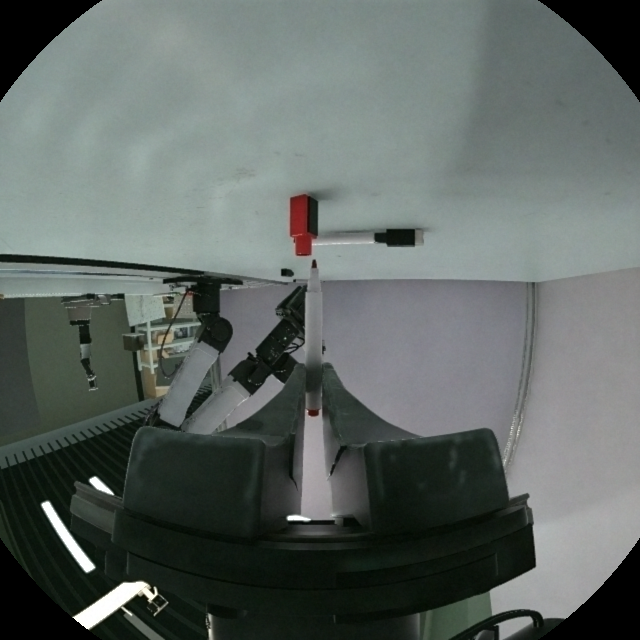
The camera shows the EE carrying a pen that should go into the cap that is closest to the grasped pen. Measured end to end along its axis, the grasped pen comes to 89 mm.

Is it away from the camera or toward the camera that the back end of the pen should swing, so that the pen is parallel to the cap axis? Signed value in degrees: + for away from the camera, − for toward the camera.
0

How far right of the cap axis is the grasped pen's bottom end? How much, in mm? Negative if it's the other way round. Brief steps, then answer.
Leading end at (314, 259), cap at (303, 254)
Gap along the axis ≈ 2.5 mm
Pushed straight in, it lands at (314, 254)
Its miss has a component of 10.8 px right
Scale that way ≈ 1.82 px/mm
Offset = 10.8 / 1.82 = 5.9 mm
So: +5.9
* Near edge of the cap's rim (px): (303, 253)
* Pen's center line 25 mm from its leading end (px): (313, 304)
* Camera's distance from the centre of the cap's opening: 14.8 cm
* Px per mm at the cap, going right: 1.8
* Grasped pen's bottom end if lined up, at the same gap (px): (303, 259)
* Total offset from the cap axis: 5.9 mm
